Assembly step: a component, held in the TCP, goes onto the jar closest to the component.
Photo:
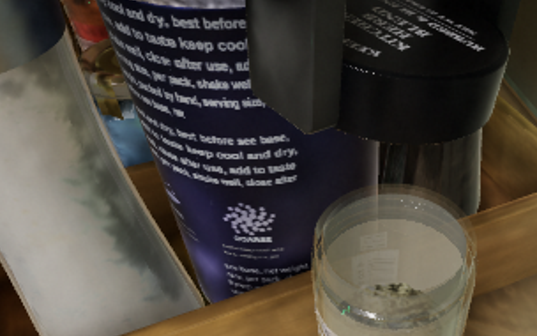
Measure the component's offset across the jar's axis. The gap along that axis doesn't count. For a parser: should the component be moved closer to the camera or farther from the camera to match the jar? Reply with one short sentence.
It should be moved closer to the camera.

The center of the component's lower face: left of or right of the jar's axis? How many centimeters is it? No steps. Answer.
0.31 cm left

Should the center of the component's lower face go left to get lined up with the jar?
no

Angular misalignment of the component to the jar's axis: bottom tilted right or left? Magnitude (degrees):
8° left

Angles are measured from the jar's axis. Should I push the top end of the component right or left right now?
Left

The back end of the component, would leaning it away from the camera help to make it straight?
No

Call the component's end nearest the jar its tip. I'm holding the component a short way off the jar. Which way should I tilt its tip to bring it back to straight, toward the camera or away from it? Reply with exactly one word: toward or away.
away
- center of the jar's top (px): x=395, y=235
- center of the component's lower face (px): x=388, y=84
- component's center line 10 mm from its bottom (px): x=396, y=42
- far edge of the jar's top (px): x=396, y=182
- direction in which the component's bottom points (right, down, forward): [-0.15, 0.70, 0.70]
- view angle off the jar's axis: 45°
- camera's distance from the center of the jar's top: 14.5 cm
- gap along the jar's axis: 3.88 cm
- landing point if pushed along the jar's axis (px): x=385, y=209
